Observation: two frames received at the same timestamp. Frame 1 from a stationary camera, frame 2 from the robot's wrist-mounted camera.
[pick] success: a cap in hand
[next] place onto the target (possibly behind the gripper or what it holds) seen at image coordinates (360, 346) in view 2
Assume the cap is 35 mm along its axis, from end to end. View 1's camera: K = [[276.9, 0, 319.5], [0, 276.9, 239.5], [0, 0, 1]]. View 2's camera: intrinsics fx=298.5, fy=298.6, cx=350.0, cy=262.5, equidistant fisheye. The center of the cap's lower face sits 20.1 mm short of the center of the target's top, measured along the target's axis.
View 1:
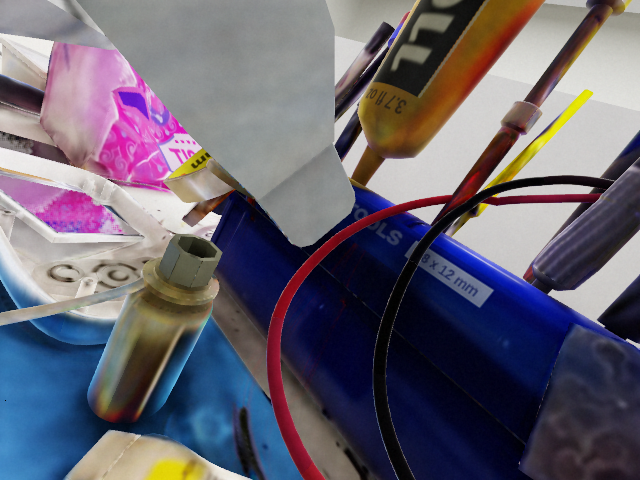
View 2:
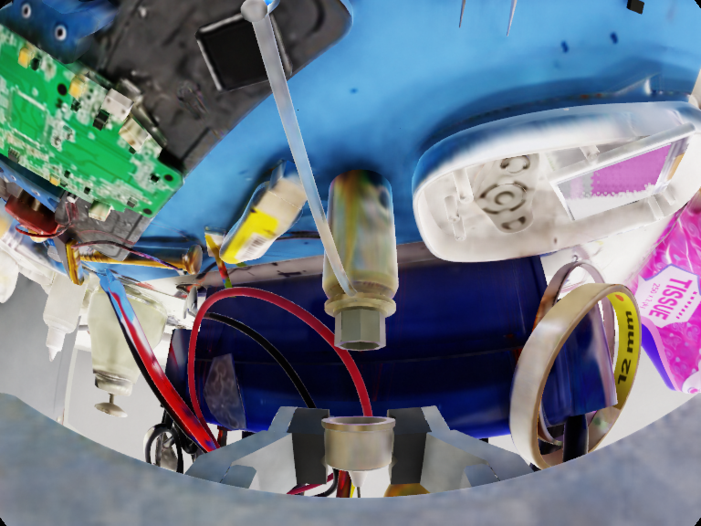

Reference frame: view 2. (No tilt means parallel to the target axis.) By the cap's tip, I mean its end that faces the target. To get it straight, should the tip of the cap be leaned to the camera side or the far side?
Lean it 5.1° to the far side.
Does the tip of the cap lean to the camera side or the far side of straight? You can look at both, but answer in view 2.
It leans to the camera side, by 5.1°.
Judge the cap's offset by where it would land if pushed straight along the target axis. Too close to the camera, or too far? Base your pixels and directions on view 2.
Too far.
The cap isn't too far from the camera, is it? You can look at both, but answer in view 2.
Yes, it is.
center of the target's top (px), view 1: x=197, y=246
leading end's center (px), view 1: x=242, y=185
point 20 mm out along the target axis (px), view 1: x=228, y=180
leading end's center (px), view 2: x=358, y=420
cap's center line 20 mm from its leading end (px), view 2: x=358, y=488
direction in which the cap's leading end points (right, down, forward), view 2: [0.00, -0.92, 0.39]
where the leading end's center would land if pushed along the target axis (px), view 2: x=359, y=348
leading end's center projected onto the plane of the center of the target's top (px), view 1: x=211, y=250
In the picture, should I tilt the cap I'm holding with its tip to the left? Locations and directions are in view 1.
No
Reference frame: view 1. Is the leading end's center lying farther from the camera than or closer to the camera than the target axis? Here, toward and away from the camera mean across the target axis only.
farther
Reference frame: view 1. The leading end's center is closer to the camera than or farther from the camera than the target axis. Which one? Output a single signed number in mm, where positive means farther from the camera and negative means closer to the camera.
1.2
